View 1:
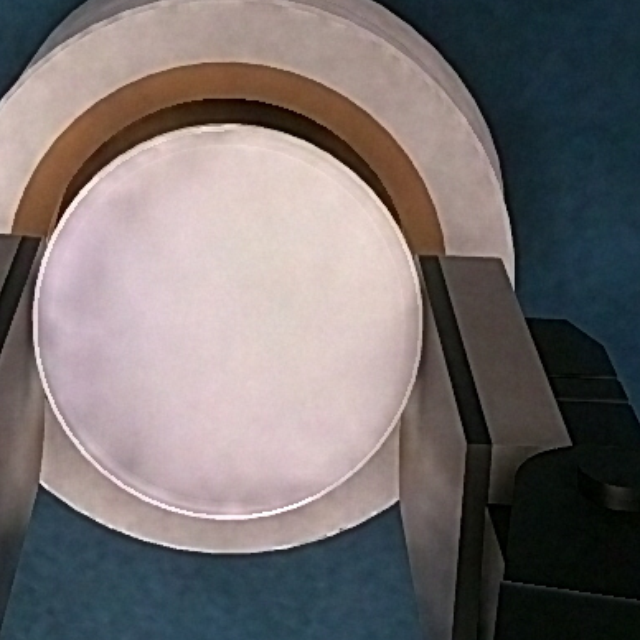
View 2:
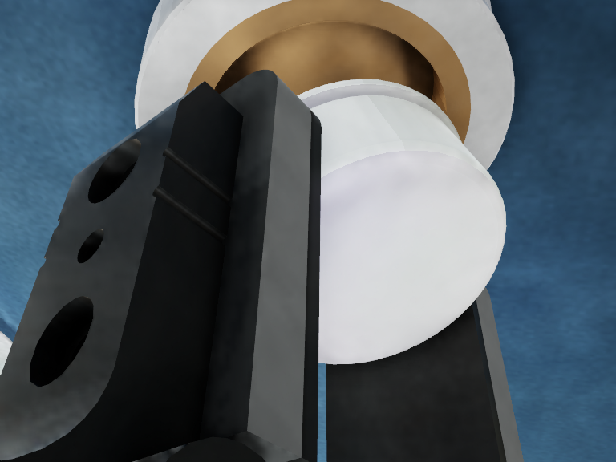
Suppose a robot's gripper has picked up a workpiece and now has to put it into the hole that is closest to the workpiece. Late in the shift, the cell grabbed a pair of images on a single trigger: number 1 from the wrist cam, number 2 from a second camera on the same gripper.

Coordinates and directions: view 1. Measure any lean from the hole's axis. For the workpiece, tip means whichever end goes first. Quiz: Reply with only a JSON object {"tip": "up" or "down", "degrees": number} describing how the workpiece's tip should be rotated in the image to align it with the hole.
{"tip": "up", "degrees": 13}
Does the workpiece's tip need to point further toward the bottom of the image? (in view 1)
No
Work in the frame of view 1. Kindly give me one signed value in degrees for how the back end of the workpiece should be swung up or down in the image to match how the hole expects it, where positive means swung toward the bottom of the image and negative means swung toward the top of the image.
+13°
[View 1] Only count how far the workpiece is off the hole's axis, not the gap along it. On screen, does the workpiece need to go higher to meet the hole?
No
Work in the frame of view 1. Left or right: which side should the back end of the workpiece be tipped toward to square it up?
Left
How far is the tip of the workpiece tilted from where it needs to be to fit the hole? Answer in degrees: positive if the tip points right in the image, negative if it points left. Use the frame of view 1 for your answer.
-2°
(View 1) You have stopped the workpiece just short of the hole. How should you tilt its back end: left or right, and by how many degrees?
Left, 2°
